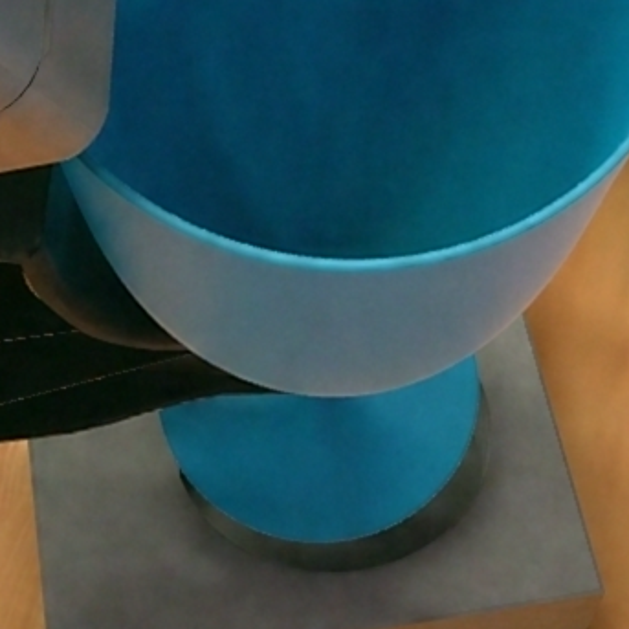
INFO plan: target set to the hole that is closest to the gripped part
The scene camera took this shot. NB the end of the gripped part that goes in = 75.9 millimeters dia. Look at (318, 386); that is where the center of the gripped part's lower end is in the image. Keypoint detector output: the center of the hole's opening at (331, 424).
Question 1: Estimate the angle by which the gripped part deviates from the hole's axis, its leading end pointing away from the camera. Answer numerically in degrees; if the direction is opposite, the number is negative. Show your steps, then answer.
Leading end at (318, 386)
50 mm back along its center line: (322, 307)
If it were straight, that would be at (319, 257)
The difference has a component of 46.4 px closer to the camera
At about 4.1 px/mm, that's 46.4 / 4.1 = 11.3 mm
Its top leans asin(11.3 / 50) = 13° that way, so its leading end points farther from the camera
Final answer: 13
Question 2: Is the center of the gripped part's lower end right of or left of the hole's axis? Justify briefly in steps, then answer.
Leading end at (318, 386), hole at (331, 424)
Gap along the axis ≈ 19.1 mm
Pushed straight in, it lands at (317, 426)
Its miss has a component of 13.8 px left
Scale that way ≈ 4.02 px/mm
Offset = 13.8 / 4.02 = 3.4 mm
Final answer: left
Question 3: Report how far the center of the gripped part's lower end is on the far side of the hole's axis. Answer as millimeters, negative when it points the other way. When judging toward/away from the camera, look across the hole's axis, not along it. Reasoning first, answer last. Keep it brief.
Leading end at (318, 386), hole at (331, 424)
Gap along the axis ≈ 19.1 mm
Pushed straight in, it lands at (317, 426)
Its miss has a component of 1.7 px closer to the camera
Scale that way ≈ 3.5 px/mm
Offset = 1.7 / 3.5 = 0.5 mm
Final answer: -0.5
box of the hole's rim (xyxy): [171, 292, 492, 571]
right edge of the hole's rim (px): (492, 427)
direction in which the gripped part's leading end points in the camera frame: [-0.03, 0.21, 0.98]
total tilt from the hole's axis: 13 degrees
